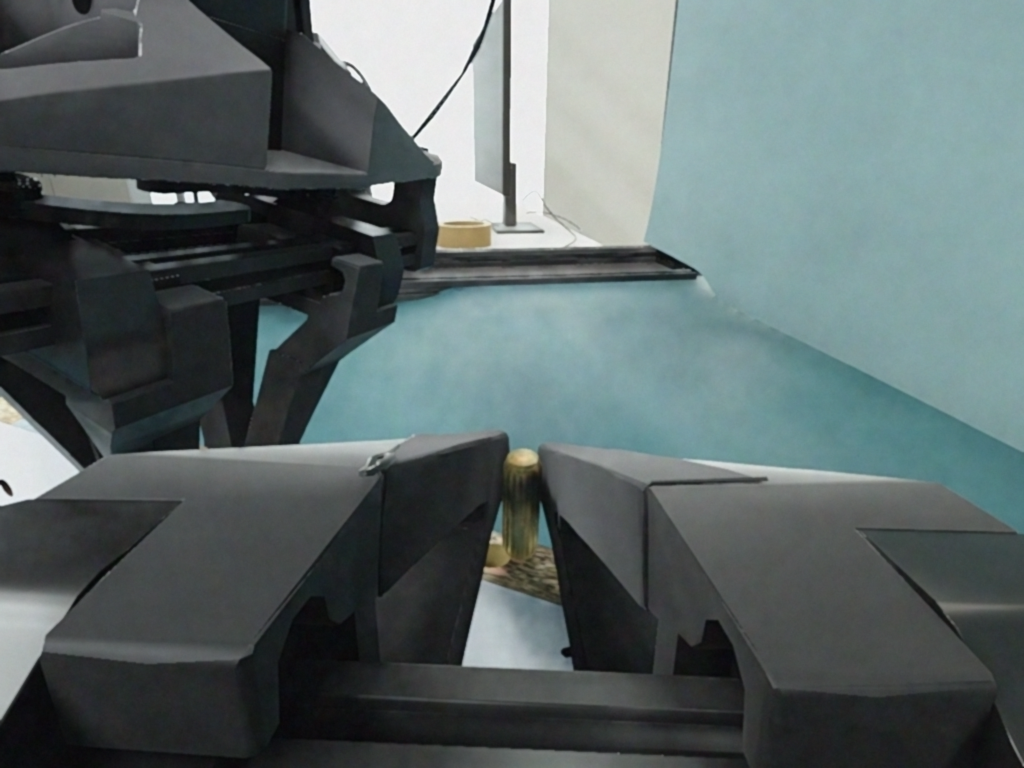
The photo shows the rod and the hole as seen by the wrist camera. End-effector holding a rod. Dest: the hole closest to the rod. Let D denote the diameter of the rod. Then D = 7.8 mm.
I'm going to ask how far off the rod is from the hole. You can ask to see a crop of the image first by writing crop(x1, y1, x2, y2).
crop(400, 420, 580, 600)
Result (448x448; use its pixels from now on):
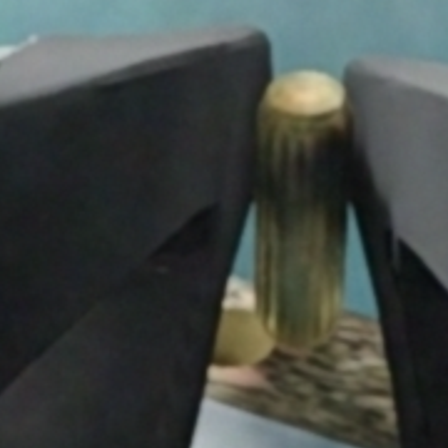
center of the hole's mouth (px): [228, 337]
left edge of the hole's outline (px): [182, 337]
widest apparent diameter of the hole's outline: 92 px
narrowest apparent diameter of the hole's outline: 60 px
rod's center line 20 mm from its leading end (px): [304, 139]
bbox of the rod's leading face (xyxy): [256, 297, 338, 357]
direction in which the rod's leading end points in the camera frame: [-0.02, 0.89, 0.46]
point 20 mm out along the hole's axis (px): [227, 140]
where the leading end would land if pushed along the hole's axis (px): [297, 340]

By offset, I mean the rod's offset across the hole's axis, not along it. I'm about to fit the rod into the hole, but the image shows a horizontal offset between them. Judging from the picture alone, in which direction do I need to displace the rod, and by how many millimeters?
Left, 6 mm.

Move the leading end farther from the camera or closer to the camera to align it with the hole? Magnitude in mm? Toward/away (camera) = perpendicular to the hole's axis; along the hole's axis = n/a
0 mm

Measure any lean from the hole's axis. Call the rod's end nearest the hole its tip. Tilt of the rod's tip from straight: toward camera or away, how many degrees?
Away, 5°
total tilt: 5 deg
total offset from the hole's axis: 6 mm
